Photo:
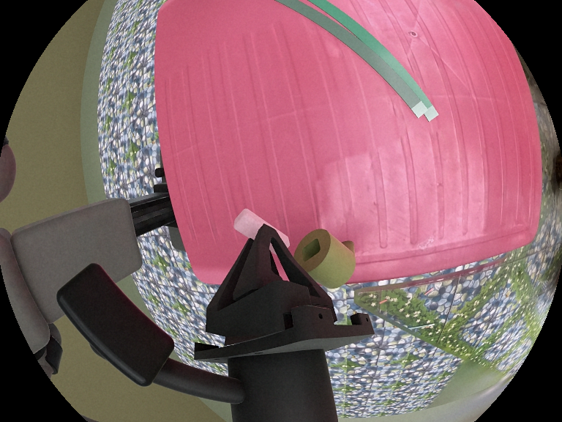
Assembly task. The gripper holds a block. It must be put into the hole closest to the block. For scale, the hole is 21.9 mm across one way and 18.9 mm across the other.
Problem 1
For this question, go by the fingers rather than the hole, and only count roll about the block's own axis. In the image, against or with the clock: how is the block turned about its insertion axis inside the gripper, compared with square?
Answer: against the clock
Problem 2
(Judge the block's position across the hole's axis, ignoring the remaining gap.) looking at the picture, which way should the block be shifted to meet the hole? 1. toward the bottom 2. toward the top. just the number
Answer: 2
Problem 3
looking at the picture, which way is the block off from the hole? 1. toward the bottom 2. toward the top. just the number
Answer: 1
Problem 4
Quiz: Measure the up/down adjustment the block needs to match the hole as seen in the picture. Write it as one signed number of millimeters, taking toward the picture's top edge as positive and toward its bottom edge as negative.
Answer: +11.7 mm
